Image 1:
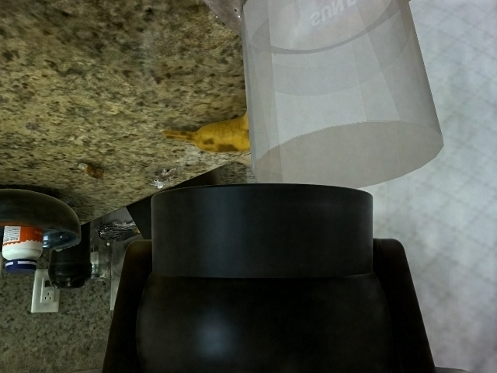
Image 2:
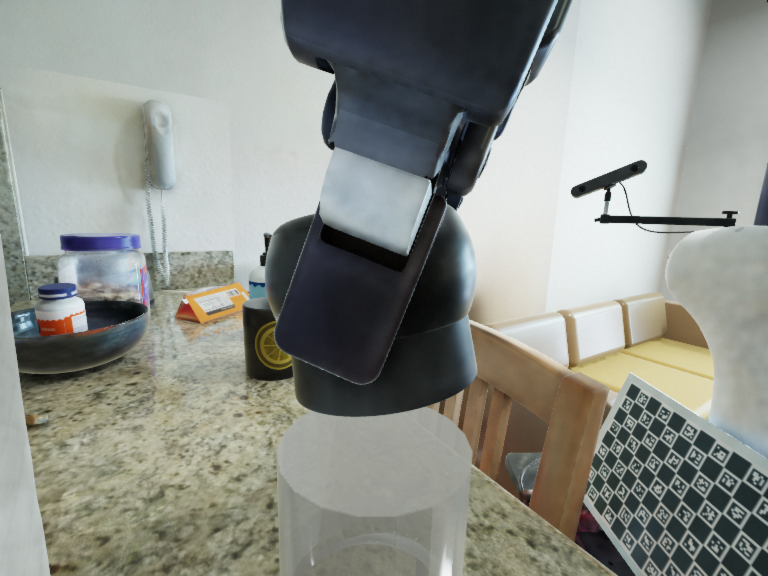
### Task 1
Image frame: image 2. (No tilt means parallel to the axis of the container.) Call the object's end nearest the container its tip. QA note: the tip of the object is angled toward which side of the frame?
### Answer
Right

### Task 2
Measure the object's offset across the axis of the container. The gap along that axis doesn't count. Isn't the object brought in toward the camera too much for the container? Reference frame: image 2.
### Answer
No

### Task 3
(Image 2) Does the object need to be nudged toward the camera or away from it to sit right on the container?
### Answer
Toward it

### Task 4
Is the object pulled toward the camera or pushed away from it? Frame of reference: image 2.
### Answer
pushed

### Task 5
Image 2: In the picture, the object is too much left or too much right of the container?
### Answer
Too much right

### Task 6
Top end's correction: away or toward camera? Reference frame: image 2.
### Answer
toward
